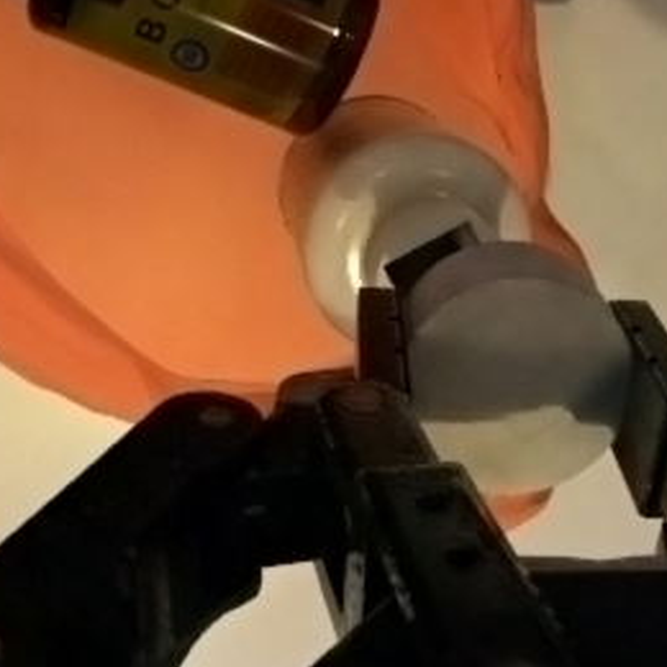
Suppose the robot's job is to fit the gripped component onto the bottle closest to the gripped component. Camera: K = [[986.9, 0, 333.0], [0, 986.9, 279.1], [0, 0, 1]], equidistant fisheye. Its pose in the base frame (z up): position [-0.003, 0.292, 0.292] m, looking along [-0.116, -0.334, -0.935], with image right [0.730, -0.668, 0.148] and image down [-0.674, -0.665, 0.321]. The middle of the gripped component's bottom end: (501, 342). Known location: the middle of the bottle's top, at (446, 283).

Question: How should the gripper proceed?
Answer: Swing the gripped component's tail end 10° right and 3° toward the top of the picture, pivoting on its leading end. Shift the gripped component 4 mm toward the bottom of the picture. Then push it straight on.
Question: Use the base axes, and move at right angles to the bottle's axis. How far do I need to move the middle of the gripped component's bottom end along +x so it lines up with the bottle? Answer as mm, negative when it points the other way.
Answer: -2
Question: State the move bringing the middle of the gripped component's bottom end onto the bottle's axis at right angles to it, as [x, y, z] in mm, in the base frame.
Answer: [-1.6, -3.8, 0.0]
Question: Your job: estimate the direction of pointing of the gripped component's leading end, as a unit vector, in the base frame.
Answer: [0.16, -0.08, -0.98]
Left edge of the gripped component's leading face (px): (393, 341)
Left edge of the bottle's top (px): (375, 286)
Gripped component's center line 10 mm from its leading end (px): (509, 368)
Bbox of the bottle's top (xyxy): [376, 214, 513, 349]
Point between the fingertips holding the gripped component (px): (499, 343)
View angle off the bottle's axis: 24°
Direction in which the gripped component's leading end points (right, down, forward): [0.02, -0.38, 0.93]
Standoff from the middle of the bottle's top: 43 mm
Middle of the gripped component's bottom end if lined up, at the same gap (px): (507, 362)
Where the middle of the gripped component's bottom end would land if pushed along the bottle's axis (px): (440, 266)
